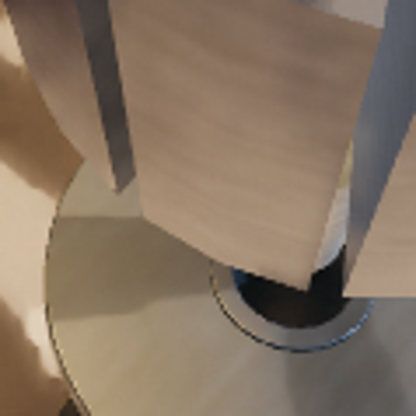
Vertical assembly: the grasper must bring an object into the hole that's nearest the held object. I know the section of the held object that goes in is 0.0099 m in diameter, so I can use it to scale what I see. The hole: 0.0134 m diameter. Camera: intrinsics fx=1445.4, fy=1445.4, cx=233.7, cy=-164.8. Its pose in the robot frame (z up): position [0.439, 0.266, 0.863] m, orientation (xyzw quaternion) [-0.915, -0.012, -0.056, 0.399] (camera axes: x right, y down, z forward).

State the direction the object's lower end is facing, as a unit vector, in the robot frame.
[0.10, 0.31, -0.94]
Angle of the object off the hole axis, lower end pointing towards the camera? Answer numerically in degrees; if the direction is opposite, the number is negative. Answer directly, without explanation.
-19
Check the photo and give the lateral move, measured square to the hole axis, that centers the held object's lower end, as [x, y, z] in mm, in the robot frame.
[-0.4, -3.1, 0.0]
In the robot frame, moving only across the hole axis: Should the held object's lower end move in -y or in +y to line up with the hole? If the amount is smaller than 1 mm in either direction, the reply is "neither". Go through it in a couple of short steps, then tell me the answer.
Move right ≈ 0.5 mm, along [0.96, -0.28, 0.00]
Move away from the camera ≈ -3.0 mm, along [0.28, 0.96, 0.00]
y: 0.5 × -0.28 + -3.0 × 0.96 = -3.0 mm
Final answer: -y
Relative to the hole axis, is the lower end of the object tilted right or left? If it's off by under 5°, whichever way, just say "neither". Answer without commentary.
neither
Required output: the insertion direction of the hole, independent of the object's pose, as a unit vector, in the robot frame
[0.00, 0.00, -1.00]
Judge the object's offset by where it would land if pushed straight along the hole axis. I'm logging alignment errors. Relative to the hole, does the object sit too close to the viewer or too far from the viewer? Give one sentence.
It sits too far from the viewer.
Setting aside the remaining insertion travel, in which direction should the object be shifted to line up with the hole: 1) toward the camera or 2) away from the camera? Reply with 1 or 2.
1
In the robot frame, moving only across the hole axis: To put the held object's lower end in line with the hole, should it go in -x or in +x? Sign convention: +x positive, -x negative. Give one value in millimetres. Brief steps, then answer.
Move right ≈ 0.5 mm, along [0.96, -0.28, 0.00]
Move away from the camera ≈ -3.0 mm, along [0.28, 0.96, 0.00]
x: 0.5 × 0.96 + -3.0 × 0.28 = -0.4 mm
Final answer: -0.4
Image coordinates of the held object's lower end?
(300, 229)
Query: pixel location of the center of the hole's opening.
(294, 270)
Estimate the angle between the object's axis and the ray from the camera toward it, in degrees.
14°
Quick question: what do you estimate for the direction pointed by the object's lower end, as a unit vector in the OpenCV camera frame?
[-0.01, 0.48, 0.88]
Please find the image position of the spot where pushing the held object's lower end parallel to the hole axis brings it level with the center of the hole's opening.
(296, 245)
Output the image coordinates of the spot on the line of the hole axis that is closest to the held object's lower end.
(298, 253)
